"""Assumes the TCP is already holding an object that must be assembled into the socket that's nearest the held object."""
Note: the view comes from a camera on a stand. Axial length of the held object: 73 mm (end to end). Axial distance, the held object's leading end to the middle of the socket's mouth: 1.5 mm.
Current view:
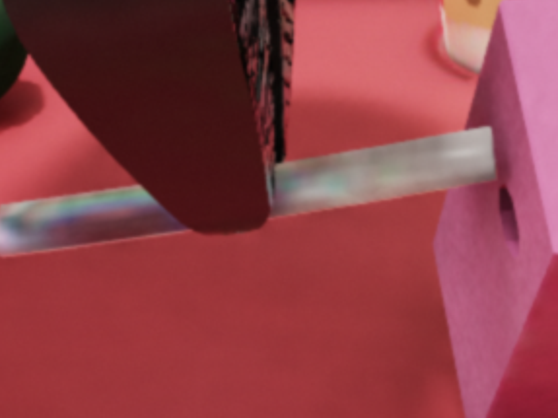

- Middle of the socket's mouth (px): [508, 221]
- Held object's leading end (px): [493, 152]
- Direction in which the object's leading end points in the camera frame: [0.98, -0.15, -0.14]
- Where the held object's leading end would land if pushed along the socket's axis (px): [504, 152]
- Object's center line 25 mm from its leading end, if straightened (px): [316, 168]

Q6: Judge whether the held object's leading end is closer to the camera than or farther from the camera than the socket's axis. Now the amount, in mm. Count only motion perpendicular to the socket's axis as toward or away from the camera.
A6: 1.2 mm closer

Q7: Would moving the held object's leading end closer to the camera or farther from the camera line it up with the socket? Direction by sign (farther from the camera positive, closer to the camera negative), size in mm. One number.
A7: +1.2

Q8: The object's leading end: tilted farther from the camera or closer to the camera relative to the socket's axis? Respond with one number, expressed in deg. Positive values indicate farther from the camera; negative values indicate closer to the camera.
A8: -18

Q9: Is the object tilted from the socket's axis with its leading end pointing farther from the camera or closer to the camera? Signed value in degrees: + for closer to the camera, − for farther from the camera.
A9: +18

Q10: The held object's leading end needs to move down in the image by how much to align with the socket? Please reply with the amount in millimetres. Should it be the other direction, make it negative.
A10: +9.7

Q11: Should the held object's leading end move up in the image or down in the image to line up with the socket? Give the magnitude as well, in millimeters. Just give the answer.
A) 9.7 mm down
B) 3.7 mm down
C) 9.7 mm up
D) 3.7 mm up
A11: A

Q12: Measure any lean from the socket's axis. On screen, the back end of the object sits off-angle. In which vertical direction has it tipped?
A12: Down
